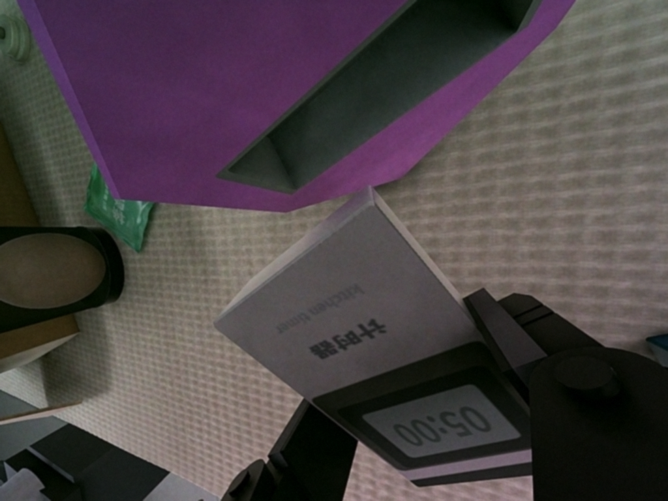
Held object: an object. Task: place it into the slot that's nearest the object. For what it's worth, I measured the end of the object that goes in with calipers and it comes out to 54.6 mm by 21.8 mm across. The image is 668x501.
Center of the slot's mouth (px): (376, 99)
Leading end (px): (289, 253)
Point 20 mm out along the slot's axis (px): (425, 189)
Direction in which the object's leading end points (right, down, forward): [-0.64, -0.73, -0.24]
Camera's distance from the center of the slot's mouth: 5.2 cm
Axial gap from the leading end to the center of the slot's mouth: 17 mm
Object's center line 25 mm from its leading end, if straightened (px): (331, 337)
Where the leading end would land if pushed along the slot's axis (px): (263, 200)
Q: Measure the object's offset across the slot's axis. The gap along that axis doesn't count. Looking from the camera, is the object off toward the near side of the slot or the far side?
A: Far side
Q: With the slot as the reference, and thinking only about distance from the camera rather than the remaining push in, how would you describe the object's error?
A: Further from the camera than the target
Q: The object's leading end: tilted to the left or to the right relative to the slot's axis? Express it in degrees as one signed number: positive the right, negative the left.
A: -12
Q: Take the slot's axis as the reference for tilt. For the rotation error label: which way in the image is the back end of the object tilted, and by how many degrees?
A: Right, 12°
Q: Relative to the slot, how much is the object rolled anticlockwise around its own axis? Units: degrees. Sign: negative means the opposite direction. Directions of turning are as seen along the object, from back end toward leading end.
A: -1
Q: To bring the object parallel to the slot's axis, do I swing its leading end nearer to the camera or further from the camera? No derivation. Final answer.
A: Further
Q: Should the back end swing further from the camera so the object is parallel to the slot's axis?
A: No
